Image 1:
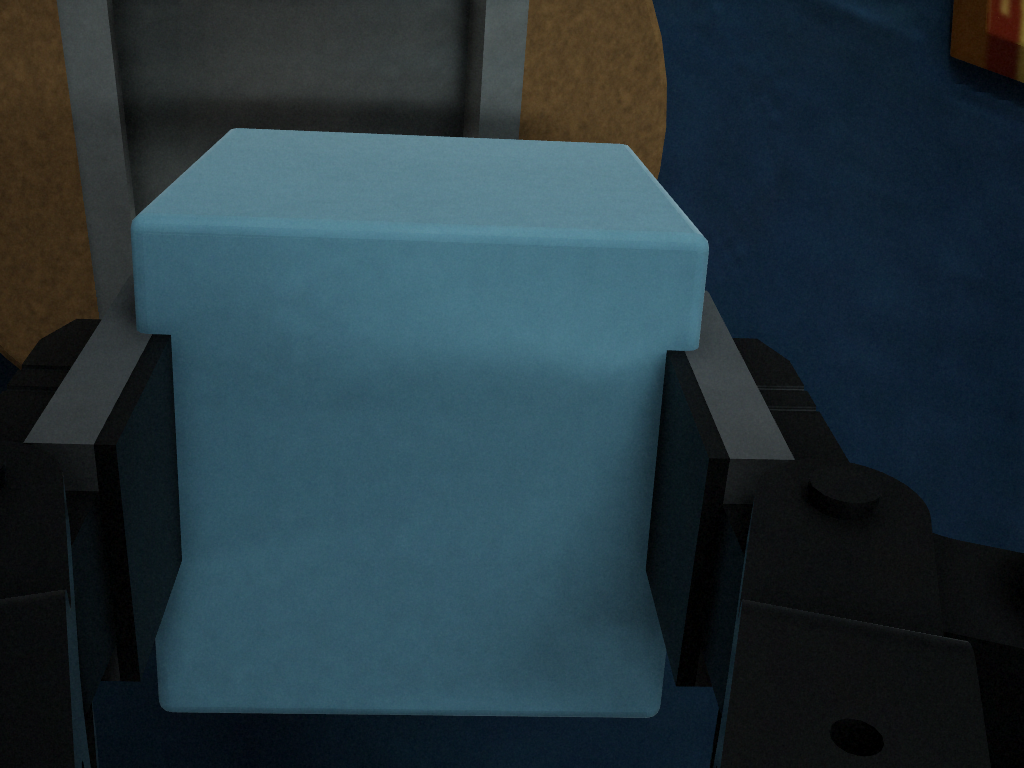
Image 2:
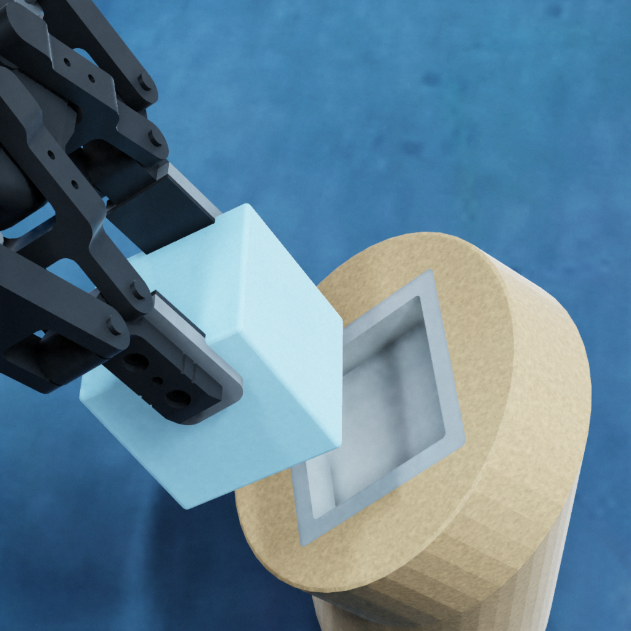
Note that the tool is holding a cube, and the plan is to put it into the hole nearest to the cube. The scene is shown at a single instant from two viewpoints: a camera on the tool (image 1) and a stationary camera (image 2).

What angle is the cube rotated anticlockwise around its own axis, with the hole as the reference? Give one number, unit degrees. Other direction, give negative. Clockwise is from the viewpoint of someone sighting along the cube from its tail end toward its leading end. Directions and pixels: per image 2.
-1
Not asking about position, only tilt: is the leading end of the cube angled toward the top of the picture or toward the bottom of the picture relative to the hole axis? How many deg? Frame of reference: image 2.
17° down
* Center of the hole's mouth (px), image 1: (307, 160)
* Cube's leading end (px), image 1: (426, 327)
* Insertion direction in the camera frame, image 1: [-0.23, -0.55, 0.80]
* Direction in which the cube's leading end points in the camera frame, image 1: [-0.05, -0.35, 0.94]
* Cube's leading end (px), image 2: (266, 414)
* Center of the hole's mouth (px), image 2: (366, 406)
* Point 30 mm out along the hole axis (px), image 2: (293, 367)
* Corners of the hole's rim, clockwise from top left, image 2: (294, 379), (419, 293), (446, 436), (313, 520)
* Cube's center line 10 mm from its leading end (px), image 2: (246, 392)
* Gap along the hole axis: 33.2 mm
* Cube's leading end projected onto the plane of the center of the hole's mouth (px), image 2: (348, 456)
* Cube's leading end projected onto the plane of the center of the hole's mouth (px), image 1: (389, 215)
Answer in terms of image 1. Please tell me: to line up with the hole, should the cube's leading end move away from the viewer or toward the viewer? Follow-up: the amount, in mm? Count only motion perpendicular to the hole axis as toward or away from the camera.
12.1 mm toward
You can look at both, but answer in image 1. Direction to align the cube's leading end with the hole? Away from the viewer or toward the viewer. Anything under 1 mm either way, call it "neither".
Toward
